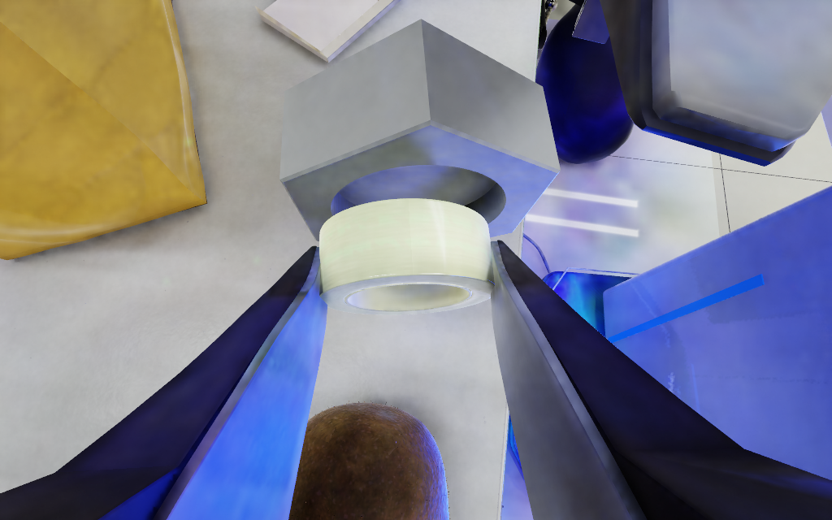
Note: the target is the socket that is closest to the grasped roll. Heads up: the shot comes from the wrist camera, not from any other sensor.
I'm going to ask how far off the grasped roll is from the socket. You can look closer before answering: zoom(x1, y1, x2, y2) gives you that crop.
zoom(190, 60, 540, 410)
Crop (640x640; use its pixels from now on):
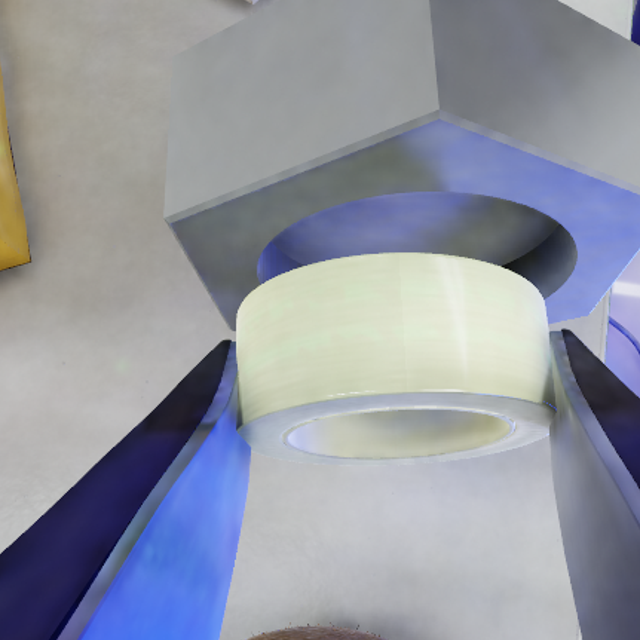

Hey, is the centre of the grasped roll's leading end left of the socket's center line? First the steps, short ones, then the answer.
Leading end at [393, 322], socket at [418, 278]
Gap along the axis ≈ 9.3 mm
Pushed straight in, it lands at [390, 267]
Its miss has a component of 27.9 px left
Scale that way ≈ 6.3 px/mm
Offset = 27.9 / 6.3 = 4.4 mm
=> yes

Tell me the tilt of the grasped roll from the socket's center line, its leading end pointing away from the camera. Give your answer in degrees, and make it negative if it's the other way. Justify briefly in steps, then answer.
Leading end at [393, 322]
10 mm back along its center line: [397, 386]
If it were straight, that would be at [397, 386]
The difference has a component of 0.2 px toward the camera
At about 1.91 px/mm, that's 0.2 / 1.91 = 0.1 mm
Its back end leans asin(0.1 / 10) = 1° that way, so its leading end points away from the camera
=> 1

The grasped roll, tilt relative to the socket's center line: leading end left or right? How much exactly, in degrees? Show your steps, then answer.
Leading end at [393, 322]
10 mm back along its center line: [397, 386]
If it were straight, that would be at [397, 386]
The difference has a component of 0.1 px left
At about 6.83 px/mm, that's 0.1 / 6.83 = 0.0 mm
Its back end leans asin(0.0 / 10) = 0° that way
=> 0°

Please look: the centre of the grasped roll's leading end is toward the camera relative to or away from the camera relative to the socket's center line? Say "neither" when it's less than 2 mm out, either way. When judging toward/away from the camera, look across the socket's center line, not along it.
toward

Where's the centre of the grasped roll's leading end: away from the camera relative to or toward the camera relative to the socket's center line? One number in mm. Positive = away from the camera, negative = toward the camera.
-4.7

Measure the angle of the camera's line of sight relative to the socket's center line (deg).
65°

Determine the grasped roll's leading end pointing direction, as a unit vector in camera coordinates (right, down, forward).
[-0.06, -0.95, 0.32]

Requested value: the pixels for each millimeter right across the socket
6.2

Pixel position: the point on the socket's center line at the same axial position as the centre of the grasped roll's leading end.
[422, 331]
